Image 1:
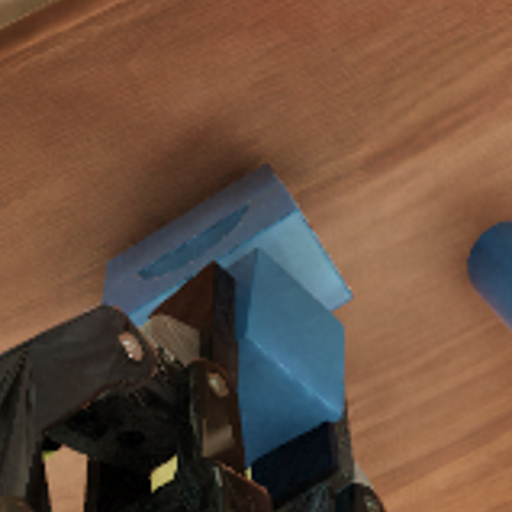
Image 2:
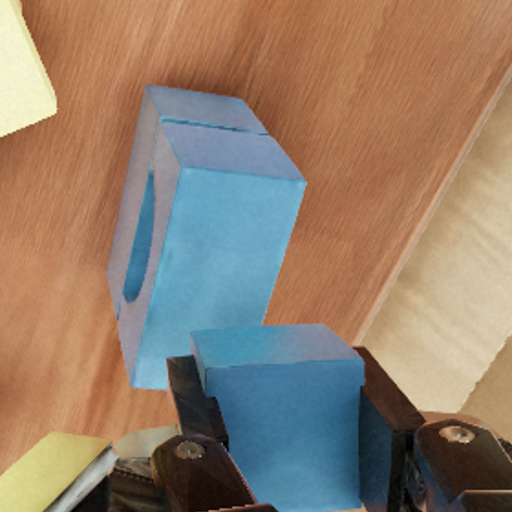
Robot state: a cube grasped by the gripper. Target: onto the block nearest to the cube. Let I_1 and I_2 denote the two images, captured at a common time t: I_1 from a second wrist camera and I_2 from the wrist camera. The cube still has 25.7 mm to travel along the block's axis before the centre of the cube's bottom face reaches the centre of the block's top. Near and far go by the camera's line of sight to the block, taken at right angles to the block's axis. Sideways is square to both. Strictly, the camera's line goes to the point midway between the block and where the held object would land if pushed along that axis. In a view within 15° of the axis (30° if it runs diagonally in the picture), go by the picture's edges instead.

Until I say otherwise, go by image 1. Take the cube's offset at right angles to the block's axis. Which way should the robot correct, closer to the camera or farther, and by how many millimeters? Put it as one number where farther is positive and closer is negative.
+9.2 mm
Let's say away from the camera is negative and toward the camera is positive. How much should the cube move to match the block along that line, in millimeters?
-9.2 mm
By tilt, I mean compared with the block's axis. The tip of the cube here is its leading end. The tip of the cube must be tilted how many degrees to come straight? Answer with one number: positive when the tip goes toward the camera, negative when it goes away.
-15°
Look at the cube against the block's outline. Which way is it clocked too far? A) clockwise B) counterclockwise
B
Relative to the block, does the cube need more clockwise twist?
Yes.
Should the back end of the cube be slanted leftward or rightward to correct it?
It should be slanted rightward.
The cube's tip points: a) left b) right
b
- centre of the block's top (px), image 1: (226, 317)
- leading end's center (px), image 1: (254, 318)
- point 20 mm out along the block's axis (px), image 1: (233, 350)
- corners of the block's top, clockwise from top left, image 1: (95, 333), (298, 207), (356, 299), (159, 417)
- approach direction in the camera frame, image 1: [-0.03, -0.24, 0.97]
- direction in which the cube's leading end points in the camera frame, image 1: [0.16, -0.52, 0.84]
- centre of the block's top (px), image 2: (213, 292)
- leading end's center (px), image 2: (257, 391)
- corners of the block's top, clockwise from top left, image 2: (181, 164), (309, 181), (239, 397), (128, 389)
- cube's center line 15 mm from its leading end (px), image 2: (271, 415)
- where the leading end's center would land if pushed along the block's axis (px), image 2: (230, 326)
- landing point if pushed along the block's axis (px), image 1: (243, 278)
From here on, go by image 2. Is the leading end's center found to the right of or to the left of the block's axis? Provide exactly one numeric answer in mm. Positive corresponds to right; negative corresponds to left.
0.5
